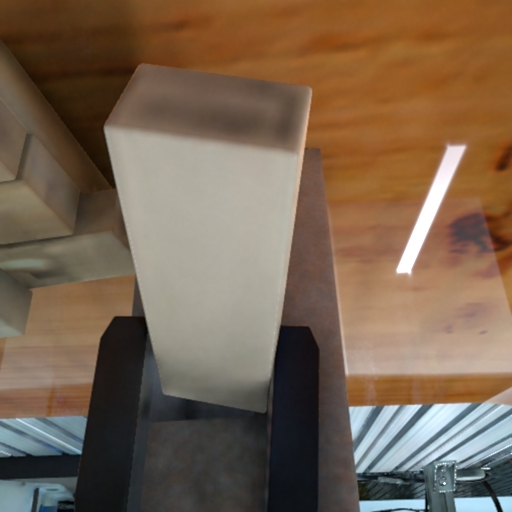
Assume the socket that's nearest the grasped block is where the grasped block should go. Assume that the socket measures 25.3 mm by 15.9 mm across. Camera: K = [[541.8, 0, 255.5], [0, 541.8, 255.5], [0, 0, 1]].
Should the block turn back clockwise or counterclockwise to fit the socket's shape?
counterclockwise
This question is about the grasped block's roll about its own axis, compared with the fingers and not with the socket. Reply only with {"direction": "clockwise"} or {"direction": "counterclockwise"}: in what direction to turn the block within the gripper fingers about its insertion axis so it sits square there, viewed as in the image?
{"direction": "counterclockwise"}
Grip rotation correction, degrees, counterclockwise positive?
+10°
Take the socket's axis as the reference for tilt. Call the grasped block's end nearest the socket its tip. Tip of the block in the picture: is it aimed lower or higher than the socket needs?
lower
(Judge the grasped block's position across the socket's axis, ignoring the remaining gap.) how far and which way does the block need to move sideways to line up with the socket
5.6 mm left
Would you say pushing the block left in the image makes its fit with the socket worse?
No
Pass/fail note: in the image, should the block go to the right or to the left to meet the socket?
To the left
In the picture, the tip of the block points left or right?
left
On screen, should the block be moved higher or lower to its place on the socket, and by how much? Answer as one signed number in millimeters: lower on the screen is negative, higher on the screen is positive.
-1.0 mm
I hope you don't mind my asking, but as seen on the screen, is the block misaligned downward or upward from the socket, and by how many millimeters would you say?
Upward, 1.0 mm
